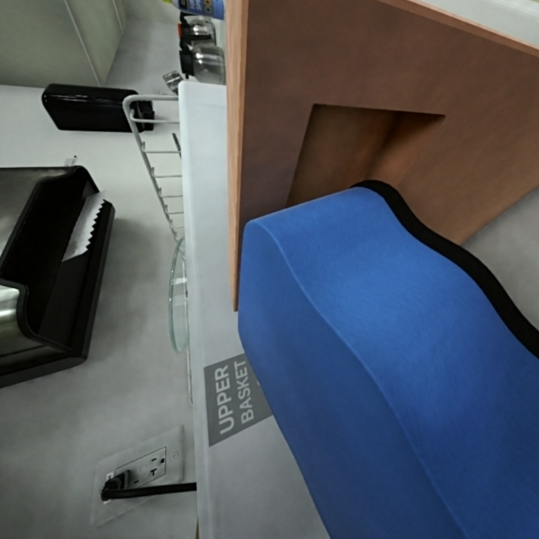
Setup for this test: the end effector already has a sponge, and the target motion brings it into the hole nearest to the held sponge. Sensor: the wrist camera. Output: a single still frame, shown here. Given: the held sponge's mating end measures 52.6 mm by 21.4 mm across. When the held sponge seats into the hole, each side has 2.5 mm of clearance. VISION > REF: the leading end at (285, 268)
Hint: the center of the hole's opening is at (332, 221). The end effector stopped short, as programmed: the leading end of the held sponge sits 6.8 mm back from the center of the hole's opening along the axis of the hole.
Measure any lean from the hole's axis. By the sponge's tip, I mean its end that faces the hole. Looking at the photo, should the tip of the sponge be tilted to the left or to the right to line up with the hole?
To the right.
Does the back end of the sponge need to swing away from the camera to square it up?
No
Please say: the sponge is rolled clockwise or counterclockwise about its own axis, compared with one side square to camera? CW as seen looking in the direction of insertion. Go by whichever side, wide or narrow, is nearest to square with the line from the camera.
clockwise
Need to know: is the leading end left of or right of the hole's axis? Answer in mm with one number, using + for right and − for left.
-14
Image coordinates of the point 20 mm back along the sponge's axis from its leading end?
(344, 357)
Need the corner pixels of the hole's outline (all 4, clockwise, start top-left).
(311, 100), (447, 115), (339, 265), (264, 283)
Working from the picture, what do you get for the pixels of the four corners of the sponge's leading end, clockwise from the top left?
(241, 212), (356, 176), (302, 290), (236, 331)
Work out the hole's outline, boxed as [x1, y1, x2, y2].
[264, 100, 447, 283]
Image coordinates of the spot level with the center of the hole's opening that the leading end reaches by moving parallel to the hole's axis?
(277, 242)
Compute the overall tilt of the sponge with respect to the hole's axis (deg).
16.3
